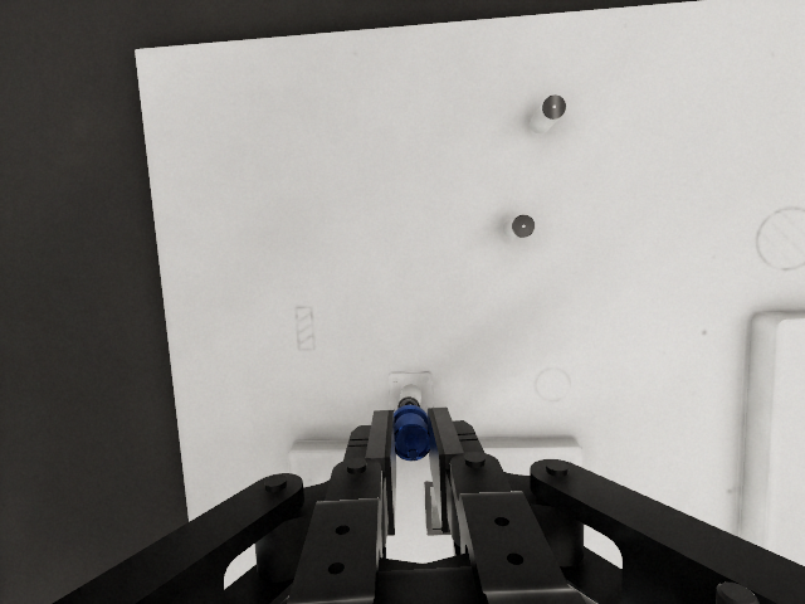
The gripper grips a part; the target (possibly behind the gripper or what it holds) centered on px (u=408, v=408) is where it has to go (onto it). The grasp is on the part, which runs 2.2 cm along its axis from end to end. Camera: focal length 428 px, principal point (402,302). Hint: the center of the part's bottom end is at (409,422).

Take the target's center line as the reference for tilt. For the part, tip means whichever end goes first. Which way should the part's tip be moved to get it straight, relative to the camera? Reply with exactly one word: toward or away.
away
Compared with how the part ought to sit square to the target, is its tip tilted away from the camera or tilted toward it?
Toward it
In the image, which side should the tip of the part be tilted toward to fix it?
Right
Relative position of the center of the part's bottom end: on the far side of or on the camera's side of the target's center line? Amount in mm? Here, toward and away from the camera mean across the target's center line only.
4.8 mm to the far side
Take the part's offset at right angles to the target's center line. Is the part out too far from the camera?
Yes
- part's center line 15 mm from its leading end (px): (411,443)
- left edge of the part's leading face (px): (390,420)
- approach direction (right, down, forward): [0.07, -0.12, 0.99]
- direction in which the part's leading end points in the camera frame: [-0.02, -0.17, 0.98]
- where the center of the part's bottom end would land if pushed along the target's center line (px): (410,421)
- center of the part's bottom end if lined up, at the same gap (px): (408,409)
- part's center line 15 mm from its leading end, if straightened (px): (407,440)
